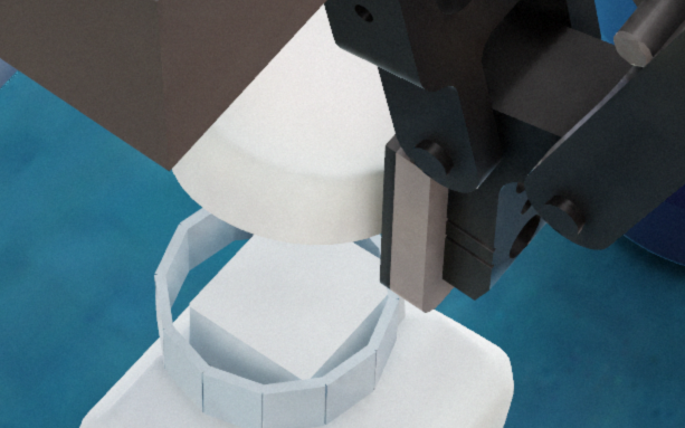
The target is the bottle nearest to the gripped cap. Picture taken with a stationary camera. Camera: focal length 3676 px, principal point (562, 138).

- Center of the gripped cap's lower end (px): (308, 137)
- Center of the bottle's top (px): (279, 286)
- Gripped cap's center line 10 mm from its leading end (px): (318, 86)
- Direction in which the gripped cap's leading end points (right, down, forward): [-0.18, 0.63, 0.76]
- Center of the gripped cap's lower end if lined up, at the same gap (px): (280, 167)
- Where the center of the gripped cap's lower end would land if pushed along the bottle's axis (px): (305, 257)
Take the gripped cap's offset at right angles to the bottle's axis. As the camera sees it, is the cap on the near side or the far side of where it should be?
the far side
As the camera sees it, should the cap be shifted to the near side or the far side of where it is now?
the near side
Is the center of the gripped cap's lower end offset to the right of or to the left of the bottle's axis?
Right
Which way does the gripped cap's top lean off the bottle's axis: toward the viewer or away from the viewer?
Away
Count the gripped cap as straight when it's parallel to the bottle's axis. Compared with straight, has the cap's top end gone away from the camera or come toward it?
Away
